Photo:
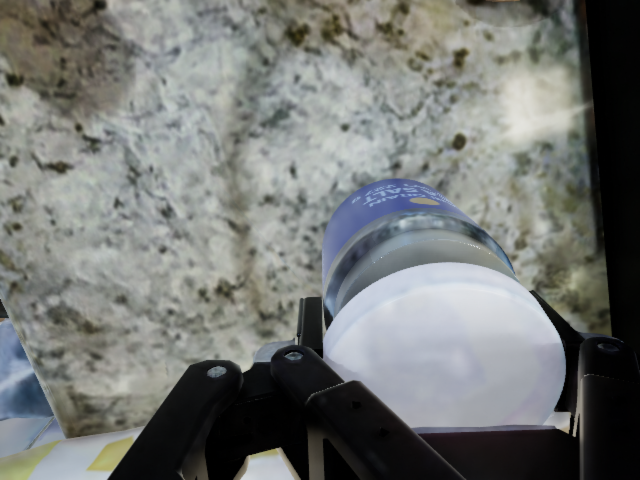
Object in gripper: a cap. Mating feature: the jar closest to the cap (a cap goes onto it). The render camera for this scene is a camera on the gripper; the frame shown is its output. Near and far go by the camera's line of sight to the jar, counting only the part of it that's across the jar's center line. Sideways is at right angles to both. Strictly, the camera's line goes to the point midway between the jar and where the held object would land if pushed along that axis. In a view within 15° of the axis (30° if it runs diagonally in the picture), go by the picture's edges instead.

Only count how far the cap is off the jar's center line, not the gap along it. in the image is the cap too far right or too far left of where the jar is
too far left
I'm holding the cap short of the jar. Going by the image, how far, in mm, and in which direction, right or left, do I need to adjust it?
3.6 mm, right
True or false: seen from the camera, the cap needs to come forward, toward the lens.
True
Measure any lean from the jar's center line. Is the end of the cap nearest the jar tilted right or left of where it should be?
right
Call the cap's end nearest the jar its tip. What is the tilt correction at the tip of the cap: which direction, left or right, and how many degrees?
Left, 4.2°
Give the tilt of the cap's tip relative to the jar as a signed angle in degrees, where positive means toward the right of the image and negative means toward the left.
+4.2°
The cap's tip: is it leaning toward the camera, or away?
toward
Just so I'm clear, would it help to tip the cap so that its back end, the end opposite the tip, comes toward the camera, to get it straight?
Yes
